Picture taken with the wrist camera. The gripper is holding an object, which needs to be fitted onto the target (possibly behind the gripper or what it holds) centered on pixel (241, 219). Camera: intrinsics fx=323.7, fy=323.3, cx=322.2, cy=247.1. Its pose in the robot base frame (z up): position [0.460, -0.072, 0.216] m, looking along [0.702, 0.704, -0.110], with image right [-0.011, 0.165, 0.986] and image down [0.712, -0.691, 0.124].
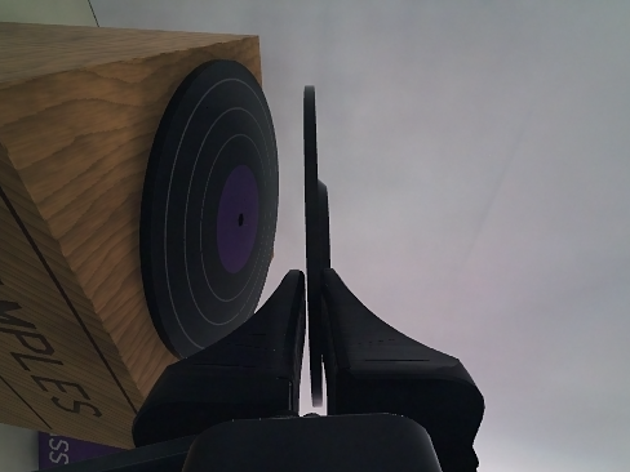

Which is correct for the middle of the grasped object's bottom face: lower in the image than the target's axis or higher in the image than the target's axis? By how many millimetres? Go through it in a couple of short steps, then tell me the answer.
Leading end at (310, 246), target at (241, 219)
Gap along the axis ≈ 39.5 mm
Pushed straight on, it lands at (237, 237)
Its miss has a component of 18.1 px down in the image
Scale that way ≈ 1.86 px/mm
Offset = 18.1 / 1.86 = 9.7 mm
So: Lower, 9.7 mm
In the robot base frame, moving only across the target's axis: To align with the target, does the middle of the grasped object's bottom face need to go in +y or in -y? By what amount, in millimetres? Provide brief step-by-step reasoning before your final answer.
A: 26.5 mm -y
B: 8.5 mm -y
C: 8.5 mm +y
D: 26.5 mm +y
Move down in the image ≈ -9.7 mm, along [0.73, -0.69, 0.00]
Move away from the camera ≈ 2.5 mm, along [0.69, 0.73, 0.00]
y: -9.7 × -0.69 + 2.5 × 0.73 = 8.5 mm
So: C
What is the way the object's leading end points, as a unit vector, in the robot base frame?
[0.01, -0.20, -0.98]
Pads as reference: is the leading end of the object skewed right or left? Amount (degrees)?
Left, 90°
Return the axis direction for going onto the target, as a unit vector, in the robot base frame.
[0.00, 0.00, -1.00]
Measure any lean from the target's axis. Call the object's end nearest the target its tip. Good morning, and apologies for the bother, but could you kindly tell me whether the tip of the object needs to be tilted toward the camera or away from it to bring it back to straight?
Away
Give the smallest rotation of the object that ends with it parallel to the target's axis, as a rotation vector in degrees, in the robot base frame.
[11, 1, 0]
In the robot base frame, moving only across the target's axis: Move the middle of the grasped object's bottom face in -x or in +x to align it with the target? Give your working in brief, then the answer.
Move down in the image ≈ -9.7 mm, along [0.73, -0.69, 0.00]
Move away from the camera ≈ 2.5 mm, along [0.69, 0.73, 0.00]
x: -9.7 × 0.73 + 2.5 × 0.69 = -5.4 mm
So: -x
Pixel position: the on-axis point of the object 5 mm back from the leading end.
(319, 246)
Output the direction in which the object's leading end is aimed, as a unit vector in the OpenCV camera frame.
[-1.00, 0.03, -0.02]
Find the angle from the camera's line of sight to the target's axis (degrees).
69°
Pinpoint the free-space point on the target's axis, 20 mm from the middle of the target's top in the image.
(276, 224)
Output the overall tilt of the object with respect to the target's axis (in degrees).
11°
